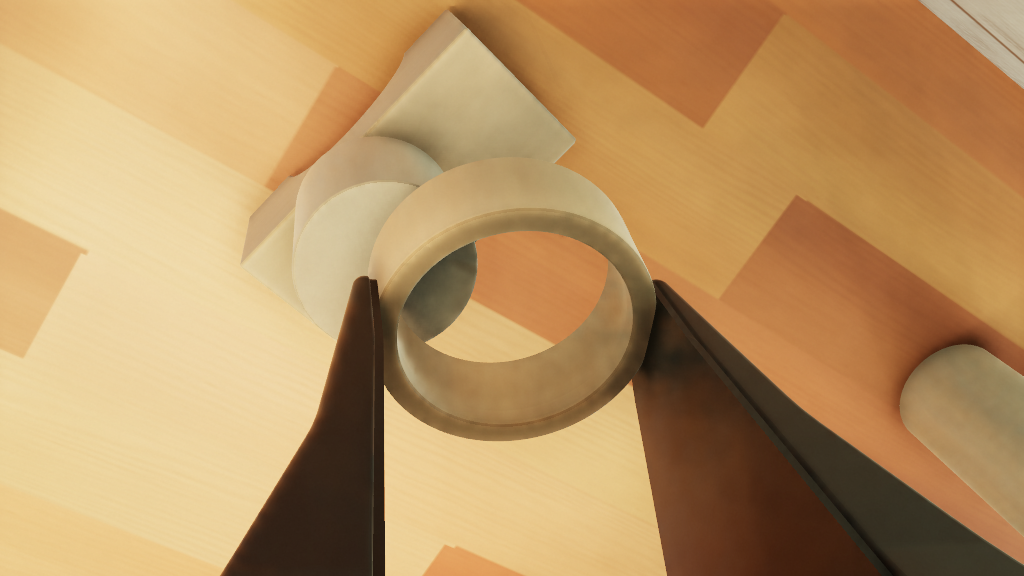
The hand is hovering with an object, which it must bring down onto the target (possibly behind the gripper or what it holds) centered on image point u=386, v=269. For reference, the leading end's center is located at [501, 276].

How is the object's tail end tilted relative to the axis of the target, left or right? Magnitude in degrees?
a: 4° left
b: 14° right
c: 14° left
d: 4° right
a
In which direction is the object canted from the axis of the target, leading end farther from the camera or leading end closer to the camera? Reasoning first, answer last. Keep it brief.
If it were straight, the object would be seen about 24° from end-on
It's seen about 34° from end-on
Its tail end leans 34 - 24 = 10° farther from the camera, so its leading end points closer to the camera
So: closer
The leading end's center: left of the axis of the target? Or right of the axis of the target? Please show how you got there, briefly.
Leading end at [501, 276], target at [386, 269]
Gap along the axis ≈ 7.0 mm
Pushed straight on, it lands at [493, 259]
Its miss has a component of 105.0 px right
Scale that way ≈ 6.39 px/mm
Offset = 105.0 / 6.39 = 16.4 mm
So: right
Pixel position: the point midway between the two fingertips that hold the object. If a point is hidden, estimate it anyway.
[502, 292]
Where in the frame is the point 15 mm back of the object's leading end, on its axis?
[516, 334]
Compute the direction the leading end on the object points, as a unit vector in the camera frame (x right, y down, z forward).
[-0.15, -0.55, 0.82]
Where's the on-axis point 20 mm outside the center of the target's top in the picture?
[396, 323]
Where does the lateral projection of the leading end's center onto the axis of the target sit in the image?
[389, 286]
